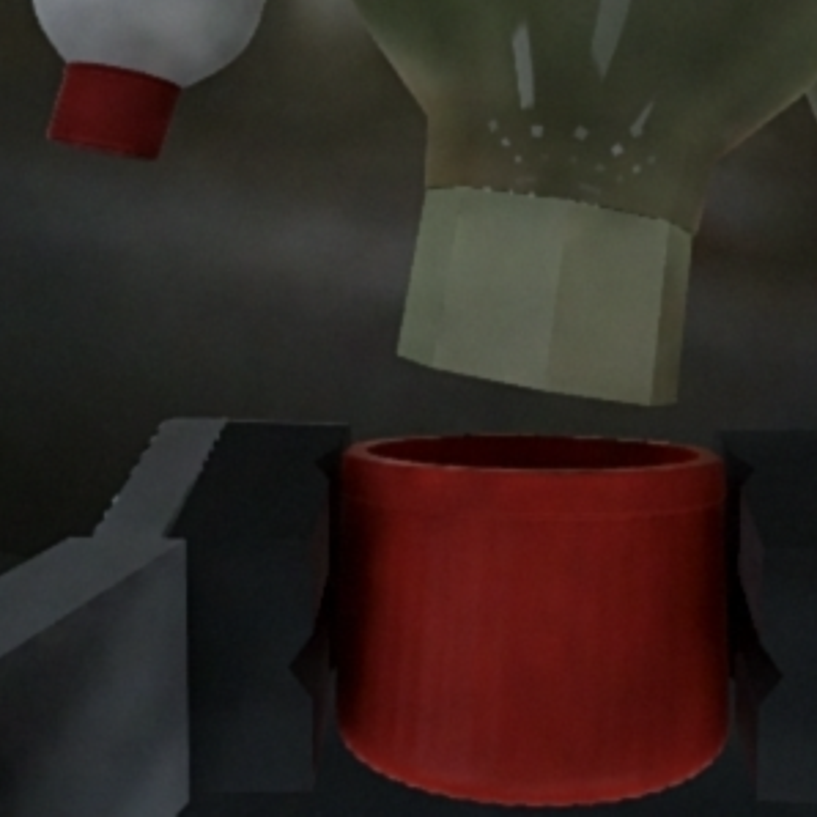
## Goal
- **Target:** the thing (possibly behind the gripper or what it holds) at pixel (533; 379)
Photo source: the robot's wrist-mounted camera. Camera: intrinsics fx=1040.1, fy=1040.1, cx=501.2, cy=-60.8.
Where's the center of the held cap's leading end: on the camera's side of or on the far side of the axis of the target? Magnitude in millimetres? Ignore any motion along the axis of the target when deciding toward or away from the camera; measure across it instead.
Unclear from this view: somewhere between 13.0 mm to the camera's side and 5.0 mm to the far side. I'd look again from closer, or from another side.

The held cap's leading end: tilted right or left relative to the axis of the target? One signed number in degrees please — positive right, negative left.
-9

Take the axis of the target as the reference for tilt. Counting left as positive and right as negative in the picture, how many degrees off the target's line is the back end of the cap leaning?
-9°

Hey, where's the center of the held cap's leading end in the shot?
(532, 450)

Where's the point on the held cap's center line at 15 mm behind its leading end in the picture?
(531, 669)

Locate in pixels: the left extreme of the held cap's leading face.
(342, 446)

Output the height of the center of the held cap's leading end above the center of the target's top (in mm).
4.8 mm

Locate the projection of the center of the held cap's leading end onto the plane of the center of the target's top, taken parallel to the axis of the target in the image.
(540, 386)

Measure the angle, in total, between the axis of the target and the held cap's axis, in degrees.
9°
